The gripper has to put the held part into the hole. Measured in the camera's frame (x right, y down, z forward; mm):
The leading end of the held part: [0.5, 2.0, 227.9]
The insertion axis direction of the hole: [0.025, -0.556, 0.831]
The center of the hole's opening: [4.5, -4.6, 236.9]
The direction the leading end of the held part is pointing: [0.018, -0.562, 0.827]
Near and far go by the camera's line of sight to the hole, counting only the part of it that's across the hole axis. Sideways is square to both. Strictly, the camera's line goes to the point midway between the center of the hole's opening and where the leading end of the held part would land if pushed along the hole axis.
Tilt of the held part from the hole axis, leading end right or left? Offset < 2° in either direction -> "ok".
ok
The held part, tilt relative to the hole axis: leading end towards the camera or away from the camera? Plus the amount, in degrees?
towards, 0.4°
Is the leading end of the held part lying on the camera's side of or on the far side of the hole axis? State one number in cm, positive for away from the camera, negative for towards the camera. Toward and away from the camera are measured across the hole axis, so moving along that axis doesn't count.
0.1
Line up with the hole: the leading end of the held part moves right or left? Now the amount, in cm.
right, 0.4 cm
